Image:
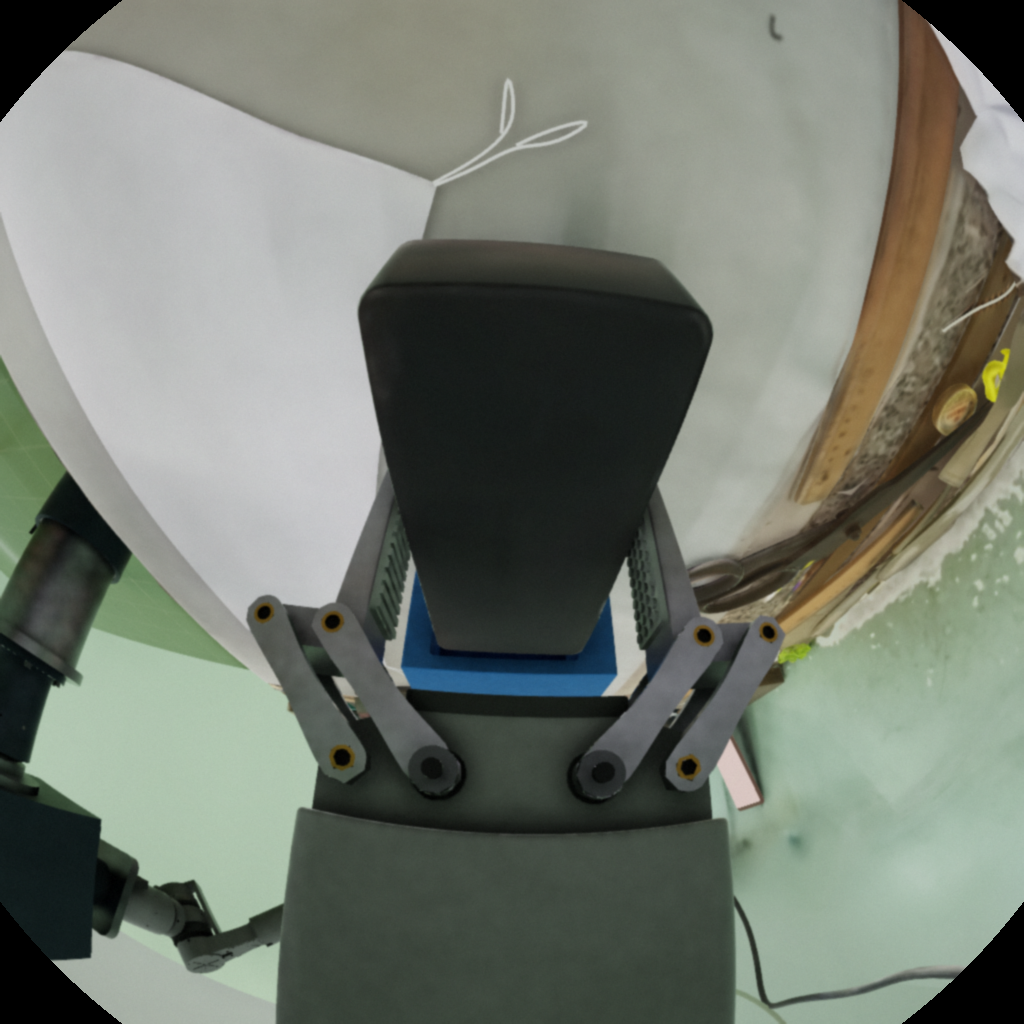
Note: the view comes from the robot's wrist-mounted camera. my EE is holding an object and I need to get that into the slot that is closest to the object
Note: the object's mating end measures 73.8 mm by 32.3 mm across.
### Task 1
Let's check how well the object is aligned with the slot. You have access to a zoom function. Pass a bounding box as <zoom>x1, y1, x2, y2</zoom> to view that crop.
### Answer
<zoom>300, 140, 860, 700</zoom>
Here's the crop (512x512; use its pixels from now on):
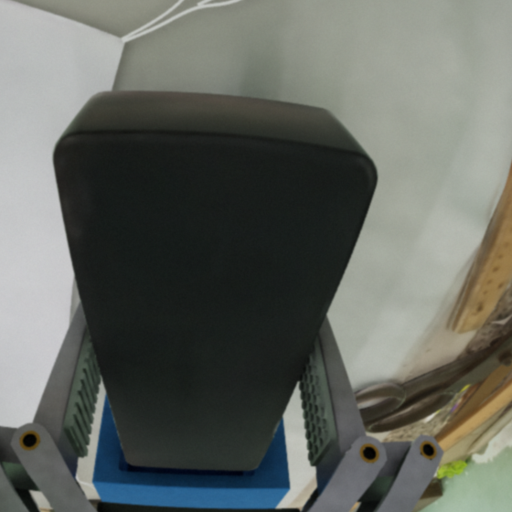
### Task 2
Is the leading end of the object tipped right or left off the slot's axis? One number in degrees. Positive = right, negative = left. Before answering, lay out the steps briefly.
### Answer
Leading end at [192, 444]
50 mm back along its center line: [196, 401]
If it were straight, that would be at [197, 399]
The difference has a component of 0.8 px left
At about 2.13 px/mm, that's 0.8 / 2.13 = 0.4 mm
Its back end leans asin(0.4 / 50) = 0° that way
=> 0
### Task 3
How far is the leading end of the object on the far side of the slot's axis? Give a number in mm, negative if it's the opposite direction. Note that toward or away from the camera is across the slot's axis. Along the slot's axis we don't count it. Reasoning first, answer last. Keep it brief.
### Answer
Leading end at [192, 444], slot at [187, 446]
Gap along the axis ≈ 2.6 mm
Pushed straight in, it lands at [192, 446]
Its miss has a component of 0.0 px toward the camera
Scale that way ≈ 1.54 px/mm
Offset = 0.0 / 1.54 = 0.0 mm
=> 0.0
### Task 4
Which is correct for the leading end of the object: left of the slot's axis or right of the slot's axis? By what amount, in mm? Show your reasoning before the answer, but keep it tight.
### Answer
Leading end at [192, 444], slot at [187, 446]
Gap along the axis ≈ 2.6 mm
Pushed straight in, it lands at [192, 446]
Its miss has a component of 5.0 px right
Scale that way ≈ 1.72 px/mm
Offset = 5.0 / 1.72 = 2.9 mm
=> right, 2.9 mm
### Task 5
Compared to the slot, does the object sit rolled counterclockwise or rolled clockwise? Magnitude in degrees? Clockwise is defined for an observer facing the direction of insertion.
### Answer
clockwise, 1°
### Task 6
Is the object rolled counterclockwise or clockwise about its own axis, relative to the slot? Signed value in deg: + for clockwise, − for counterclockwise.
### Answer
1
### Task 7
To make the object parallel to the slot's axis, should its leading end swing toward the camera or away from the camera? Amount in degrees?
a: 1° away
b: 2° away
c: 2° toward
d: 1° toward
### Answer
c
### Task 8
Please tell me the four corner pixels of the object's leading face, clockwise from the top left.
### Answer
[137, 417], [249, 422], [251, 471], [131, 466]
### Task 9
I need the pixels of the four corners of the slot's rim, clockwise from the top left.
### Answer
[124, 416], [251, 421], [255, 475], [118, 470]
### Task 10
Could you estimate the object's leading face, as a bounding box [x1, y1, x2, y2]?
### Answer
[131, 417, 251, 471]
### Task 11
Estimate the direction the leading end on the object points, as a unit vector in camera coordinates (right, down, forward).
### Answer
[-0.04, 0.62, 0.78]
